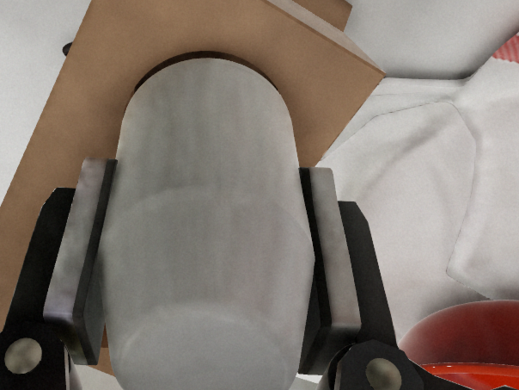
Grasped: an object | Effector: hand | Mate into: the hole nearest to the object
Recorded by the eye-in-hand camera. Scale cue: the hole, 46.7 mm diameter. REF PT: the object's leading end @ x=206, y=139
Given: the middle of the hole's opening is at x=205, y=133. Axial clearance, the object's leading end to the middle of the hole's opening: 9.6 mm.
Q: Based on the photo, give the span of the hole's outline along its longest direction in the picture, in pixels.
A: 166 px
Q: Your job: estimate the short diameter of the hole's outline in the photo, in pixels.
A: 153 px
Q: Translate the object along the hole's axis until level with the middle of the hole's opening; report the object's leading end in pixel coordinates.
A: x=206, y=125
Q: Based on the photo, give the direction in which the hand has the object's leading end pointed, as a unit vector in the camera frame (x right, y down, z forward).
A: [0.03, -0.55, 0.83]
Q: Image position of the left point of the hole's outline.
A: x=122, y=132
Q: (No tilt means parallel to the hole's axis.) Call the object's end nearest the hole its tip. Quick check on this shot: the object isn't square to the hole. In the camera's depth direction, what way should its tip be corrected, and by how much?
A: Away from the camera, 5°
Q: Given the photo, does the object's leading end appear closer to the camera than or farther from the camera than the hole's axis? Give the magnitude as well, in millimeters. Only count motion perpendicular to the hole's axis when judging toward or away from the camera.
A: Closer, 2.6 mm
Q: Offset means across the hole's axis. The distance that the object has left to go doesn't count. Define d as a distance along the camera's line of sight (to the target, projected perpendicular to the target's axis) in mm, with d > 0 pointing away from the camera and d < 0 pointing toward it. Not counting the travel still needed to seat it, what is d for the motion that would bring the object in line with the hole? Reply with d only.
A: 2.6
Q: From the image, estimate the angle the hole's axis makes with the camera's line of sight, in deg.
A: 23°
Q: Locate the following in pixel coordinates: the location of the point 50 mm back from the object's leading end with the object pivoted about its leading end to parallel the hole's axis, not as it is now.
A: x=205, y=256
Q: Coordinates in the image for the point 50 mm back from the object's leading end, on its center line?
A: x=205, y=274
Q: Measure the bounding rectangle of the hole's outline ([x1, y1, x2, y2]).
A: [122, 50, 288, 204]
